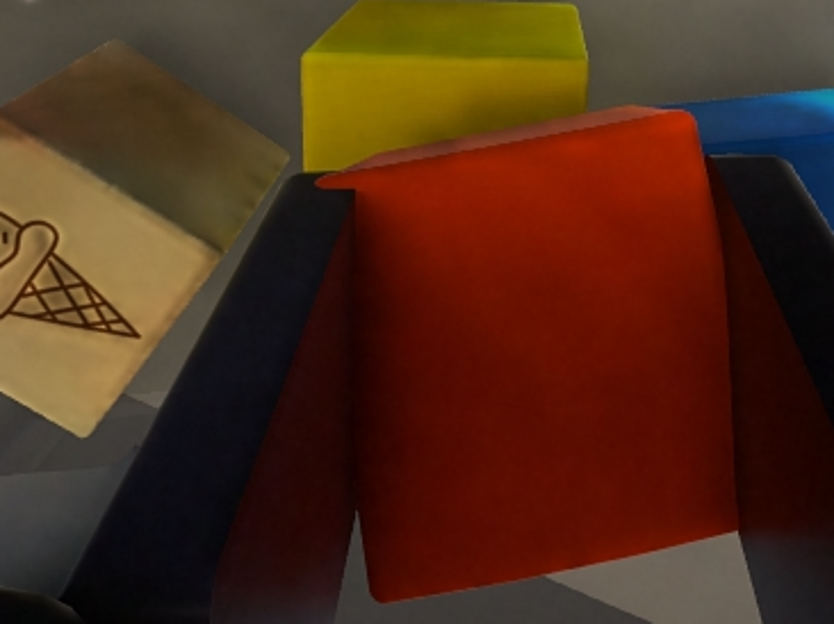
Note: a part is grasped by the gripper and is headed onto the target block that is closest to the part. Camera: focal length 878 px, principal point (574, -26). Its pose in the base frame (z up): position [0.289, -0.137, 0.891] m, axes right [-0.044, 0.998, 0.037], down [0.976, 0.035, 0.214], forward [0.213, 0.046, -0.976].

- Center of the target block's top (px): (443, 188)
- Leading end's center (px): (530, 274)
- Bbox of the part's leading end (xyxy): [369, 102, 696, 457]
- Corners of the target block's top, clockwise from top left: (297, 53), (589, 62), (577, 313), (303, 308)
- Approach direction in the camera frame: [-0.04, -0.21, 0.98]
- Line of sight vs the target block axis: 27°
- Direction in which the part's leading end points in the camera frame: [-0.03, 0.15, 0.99]
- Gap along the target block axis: 7.3 mm
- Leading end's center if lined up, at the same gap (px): (435, 221)
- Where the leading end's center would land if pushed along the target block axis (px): (531, 238)
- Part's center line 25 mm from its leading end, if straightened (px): (527, 456)

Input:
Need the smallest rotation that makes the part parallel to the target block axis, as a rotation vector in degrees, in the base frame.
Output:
[-1, 21, 0]

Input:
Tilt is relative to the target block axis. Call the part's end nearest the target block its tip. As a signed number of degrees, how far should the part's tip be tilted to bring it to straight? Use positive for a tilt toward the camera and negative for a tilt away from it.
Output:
+21°

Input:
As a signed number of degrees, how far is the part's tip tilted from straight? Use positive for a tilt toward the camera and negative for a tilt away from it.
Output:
-21°

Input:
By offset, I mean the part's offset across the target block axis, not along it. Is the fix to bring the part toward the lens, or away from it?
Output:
Toward the lens, 4.8 mm.

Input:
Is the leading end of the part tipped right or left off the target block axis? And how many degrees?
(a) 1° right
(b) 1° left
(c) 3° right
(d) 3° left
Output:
c

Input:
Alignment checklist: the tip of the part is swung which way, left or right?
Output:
right

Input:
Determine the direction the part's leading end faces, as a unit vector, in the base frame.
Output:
[0.36, 0.02, -0.93]

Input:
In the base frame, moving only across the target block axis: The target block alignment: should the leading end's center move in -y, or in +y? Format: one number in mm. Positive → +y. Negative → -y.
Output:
-9.9

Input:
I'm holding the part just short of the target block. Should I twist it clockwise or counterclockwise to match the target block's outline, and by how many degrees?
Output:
Clockwise, 12 degrees.

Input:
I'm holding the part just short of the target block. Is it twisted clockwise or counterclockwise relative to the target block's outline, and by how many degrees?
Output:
Counterclockwise, 12 degrees.

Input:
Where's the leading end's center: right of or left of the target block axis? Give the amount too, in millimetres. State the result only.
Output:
Right, 10.3 mm

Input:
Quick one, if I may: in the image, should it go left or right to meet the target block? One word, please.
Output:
left

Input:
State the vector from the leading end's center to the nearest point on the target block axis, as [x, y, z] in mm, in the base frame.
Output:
[-5.7, -9.9, 0.0]

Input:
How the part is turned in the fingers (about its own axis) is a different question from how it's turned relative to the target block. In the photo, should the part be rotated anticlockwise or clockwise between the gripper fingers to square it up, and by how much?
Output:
It should be rotated 10° clockwise between the fingers.

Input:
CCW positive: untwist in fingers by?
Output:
-10°
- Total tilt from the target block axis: 21°
